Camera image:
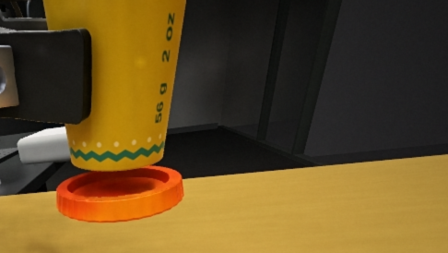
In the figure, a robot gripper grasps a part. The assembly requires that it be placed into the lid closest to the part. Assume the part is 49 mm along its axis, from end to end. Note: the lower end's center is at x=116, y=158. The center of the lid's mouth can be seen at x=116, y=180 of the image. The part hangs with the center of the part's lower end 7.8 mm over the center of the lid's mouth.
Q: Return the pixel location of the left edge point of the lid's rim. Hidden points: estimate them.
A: x=67, y=185
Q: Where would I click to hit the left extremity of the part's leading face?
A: x=71, y=161
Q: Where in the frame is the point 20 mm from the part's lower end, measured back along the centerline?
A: x=115, y=98
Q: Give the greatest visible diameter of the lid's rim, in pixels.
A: 102
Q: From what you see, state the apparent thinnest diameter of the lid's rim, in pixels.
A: 27
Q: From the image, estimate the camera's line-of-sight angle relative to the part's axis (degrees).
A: 76
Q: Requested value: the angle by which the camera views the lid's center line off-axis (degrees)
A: 75
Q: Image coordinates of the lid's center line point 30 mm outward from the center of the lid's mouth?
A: x=110, y=90
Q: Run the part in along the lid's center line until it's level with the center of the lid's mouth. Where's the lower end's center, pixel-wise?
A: x=117, y=178
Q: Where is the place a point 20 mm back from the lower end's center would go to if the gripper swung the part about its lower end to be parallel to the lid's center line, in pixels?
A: x=112, y=98
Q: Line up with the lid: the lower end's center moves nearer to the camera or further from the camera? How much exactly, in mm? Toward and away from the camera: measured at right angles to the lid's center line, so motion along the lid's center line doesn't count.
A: 2.2 mm nearer
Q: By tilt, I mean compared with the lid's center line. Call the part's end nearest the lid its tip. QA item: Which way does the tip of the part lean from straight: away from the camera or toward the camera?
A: The tip leans 3° away from the camera.
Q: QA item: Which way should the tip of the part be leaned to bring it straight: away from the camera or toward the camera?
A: The tip should be leaned 3° toward the camera.
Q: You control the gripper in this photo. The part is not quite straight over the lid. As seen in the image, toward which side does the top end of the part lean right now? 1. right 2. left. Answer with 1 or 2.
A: 1
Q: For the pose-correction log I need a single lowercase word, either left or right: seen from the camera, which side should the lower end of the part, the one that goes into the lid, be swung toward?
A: right
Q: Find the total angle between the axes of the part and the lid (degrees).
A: 4
